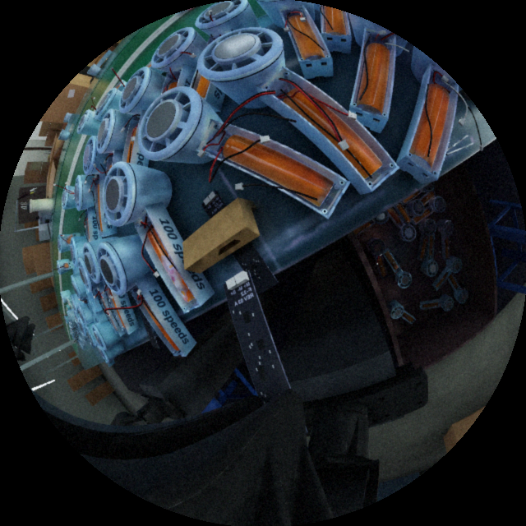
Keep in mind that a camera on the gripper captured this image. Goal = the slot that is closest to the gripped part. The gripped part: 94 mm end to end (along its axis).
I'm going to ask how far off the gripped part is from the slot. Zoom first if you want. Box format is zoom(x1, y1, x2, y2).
zoom(90, 190, 360, 460)
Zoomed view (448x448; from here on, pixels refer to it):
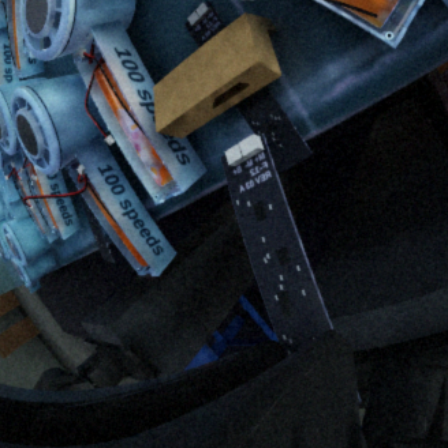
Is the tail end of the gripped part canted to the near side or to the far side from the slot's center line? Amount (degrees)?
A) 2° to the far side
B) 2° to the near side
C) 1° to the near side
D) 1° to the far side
B
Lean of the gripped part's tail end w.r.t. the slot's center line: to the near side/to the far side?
near side
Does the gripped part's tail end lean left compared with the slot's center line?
no
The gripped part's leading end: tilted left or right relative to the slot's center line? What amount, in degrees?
left, 3°
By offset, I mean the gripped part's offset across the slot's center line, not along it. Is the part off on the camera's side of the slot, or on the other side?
the camera's side
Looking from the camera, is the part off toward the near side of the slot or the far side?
Near side
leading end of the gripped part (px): (237, 144)
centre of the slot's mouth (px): (227, 95)
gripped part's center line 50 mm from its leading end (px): (283, 289)
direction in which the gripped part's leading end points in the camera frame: [-0.32, -0.84, 0.43]
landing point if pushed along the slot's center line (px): (225, 87)
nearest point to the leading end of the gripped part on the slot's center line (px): (239, 150)
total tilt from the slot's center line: 4°
